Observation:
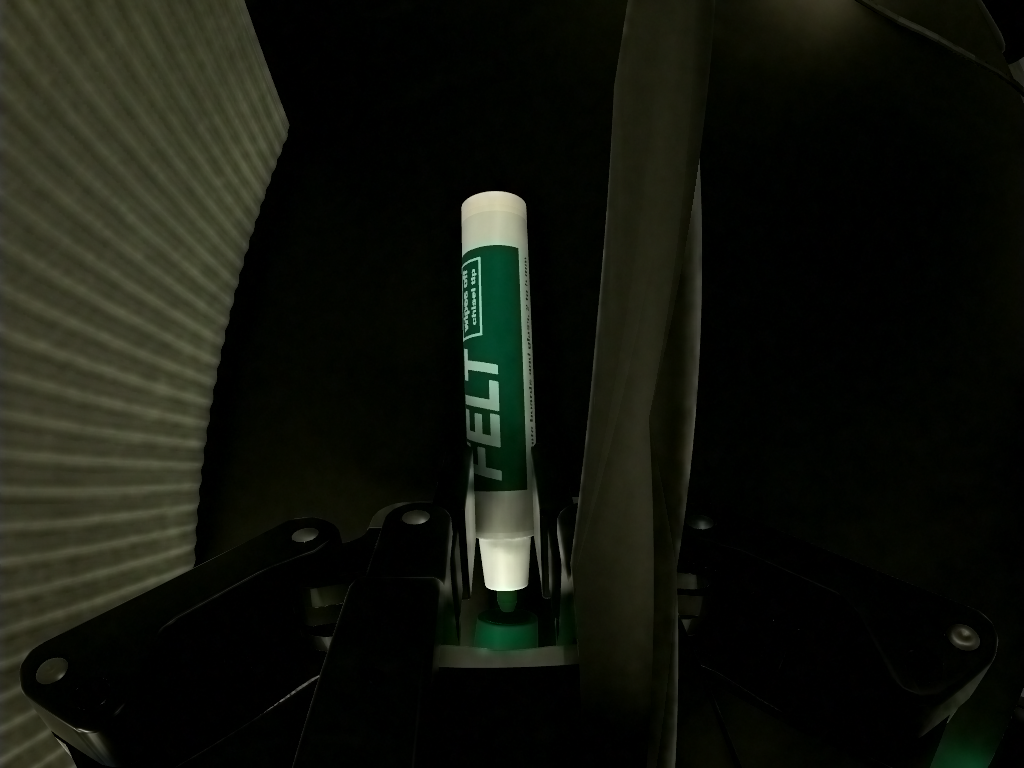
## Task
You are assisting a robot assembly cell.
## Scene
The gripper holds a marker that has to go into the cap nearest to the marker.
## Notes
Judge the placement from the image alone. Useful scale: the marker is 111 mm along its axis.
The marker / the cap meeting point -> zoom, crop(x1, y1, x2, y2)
crop(380, 440, 620, 680)
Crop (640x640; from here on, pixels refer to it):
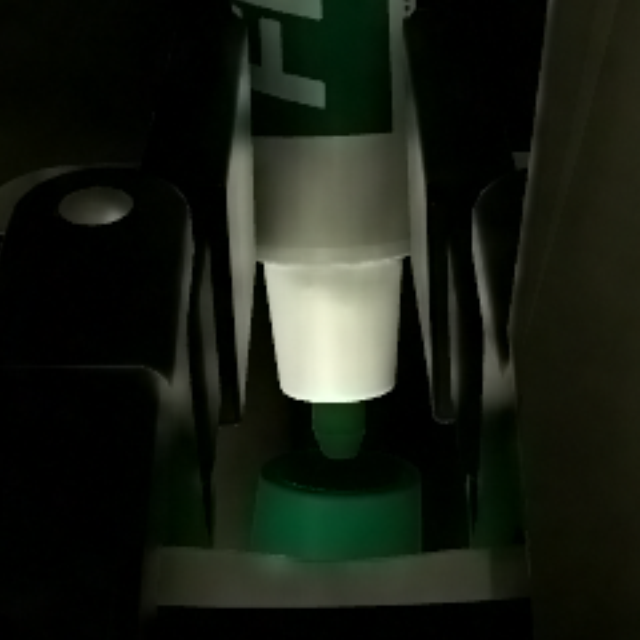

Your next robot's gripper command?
Swing the marker's tail end 5° right, pivoting on its leading end. Move the marker 2.0 mm away from the camera. Then push it straight in.

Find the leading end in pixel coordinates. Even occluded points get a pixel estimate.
x=340, y=455

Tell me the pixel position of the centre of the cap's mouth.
x=341, y=469

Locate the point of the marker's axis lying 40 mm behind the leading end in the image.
x=324, y=53

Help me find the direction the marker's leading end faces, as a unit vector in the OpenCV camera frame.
[0.04, 0.99, -0.15]

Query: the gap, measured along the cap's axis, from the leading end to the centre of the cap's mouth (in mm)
2.1 mm

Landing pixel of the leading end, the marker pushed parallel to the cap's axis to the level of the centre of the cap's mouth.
x=339, y=475
